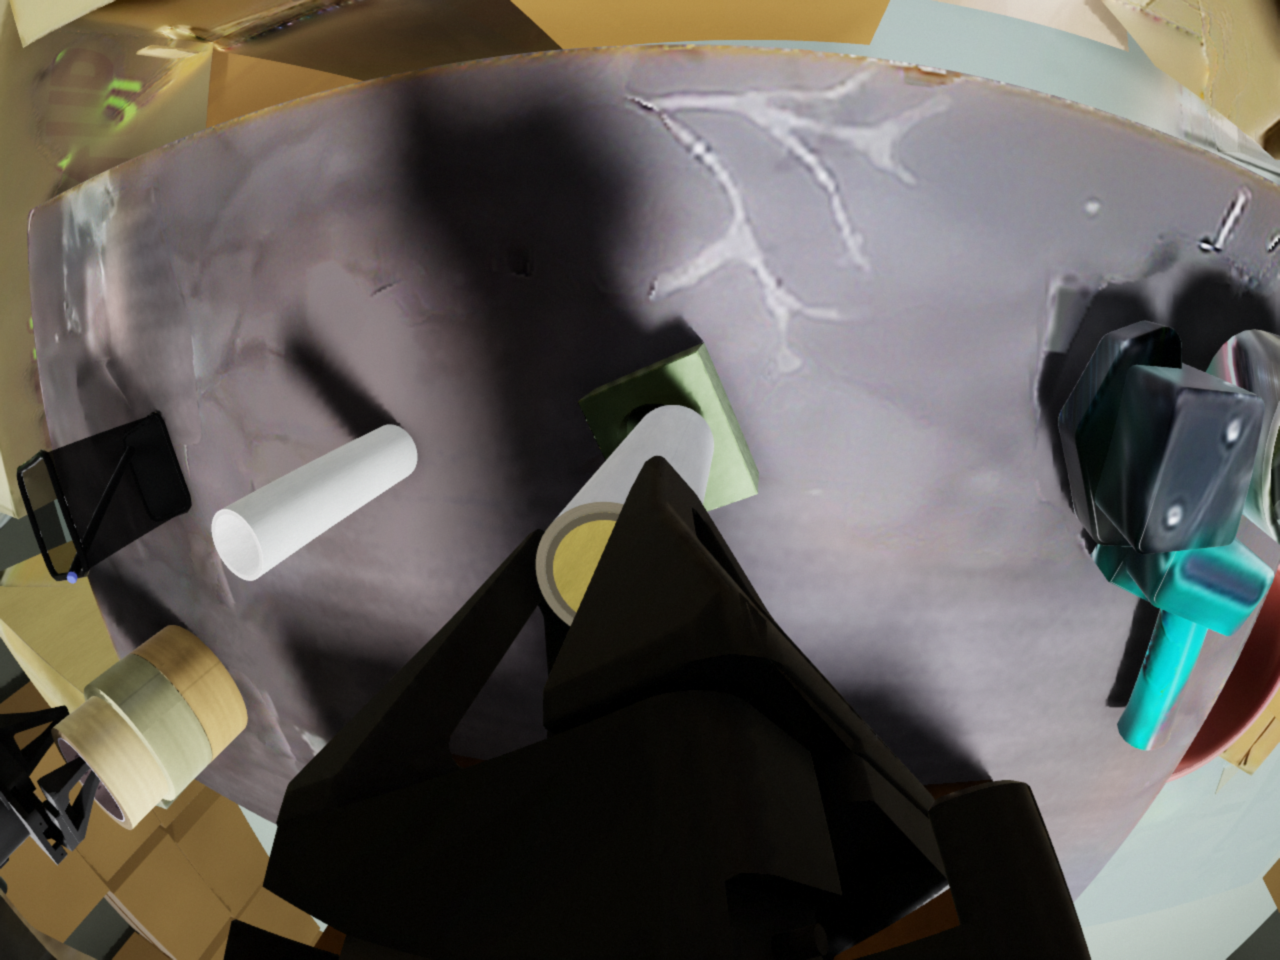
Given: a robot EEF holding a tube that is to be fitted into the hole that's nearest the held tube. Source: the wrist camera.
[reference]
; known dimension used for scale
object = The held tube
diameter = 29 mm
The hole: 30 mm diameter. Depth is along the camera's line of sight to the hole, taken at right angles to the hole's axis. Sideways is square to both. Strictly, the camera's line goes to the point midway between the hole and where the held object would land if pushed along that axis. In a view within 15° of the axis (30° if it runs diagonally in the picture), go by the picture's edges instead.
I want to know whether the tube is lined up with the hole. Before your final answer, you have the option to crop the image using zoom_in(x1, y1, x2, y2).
zoom_in(620, 360, 810, 550)
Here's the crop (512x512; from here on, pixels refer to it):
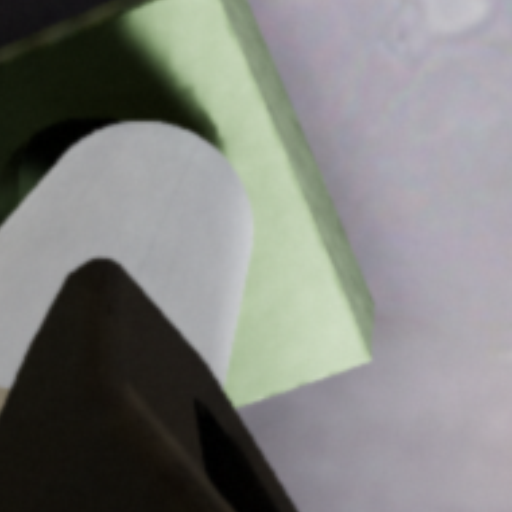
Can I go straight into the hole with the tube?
Not yet. Tilt the tube's tail end 4.5 degrees away from the viewer, pivoting on its leading end. Move the tube 6.3 mm to the left and 6.3 mm away from the viewer. Then push it straight in.
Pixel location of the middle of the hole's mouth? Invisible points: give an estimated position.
(95, 221)
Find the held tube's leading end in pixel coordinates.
(144, 228)
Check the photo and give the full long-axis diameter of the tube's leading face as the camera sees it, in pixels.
218
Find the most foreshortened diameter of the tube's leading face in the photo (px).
209
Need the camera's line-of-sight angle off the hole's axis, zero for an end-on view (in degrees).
19.4
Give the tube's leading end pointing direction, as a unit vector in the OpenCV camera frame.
[0.16, -0.28, 0.95]
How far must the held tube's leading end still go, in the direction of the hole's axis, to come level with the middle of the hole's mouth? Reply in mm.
10.6 mm
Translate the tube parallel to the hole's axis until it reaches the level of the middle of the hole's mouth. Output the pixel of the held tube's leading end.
(155, 206)
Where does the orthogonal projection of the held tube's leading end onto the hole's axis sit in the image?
(81, 243)
